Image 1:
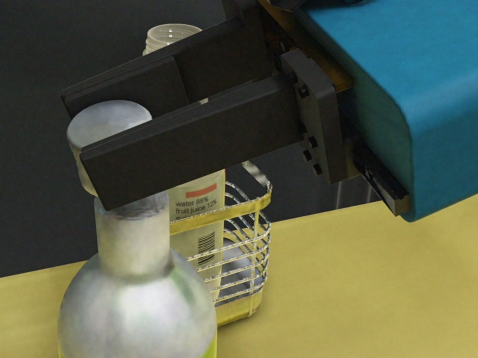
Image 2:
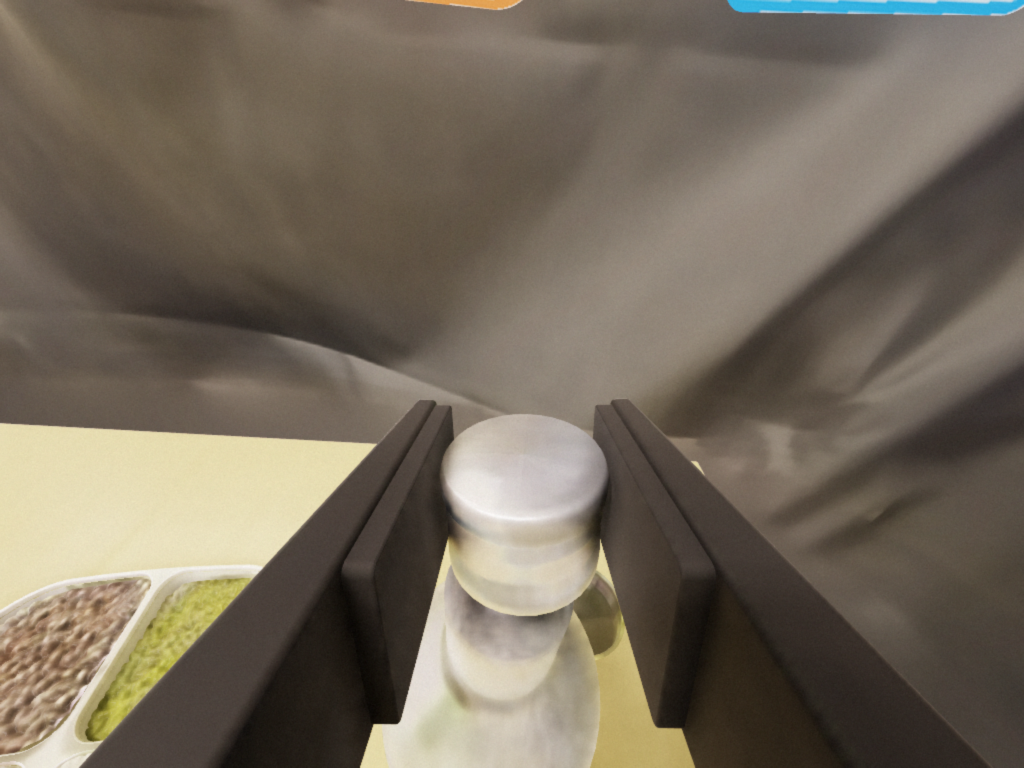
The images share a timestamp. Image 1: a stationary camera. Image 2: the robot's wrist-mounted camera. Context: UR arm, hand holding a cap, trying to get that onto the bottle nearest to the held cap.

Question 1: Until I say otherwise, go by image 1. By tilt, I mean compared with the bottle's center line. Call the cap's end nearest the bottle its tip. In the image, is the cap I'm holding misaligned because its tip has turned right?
Yes
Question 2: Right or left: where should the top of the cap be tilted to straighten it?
right
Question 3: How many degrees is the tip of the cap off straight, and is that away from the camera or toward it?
8°, away from the camera
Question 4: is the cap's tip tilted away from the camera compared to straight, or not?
yes
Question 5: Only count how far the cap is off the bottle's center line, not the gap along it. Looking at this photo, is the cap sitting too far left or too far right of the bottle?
It's sitting too far left.
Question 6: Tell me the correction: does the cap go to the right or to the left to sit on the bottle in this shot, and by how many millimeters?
To the right, 3.1 millimeters
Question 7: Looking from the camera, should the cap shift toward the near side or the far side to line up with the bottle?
Near side
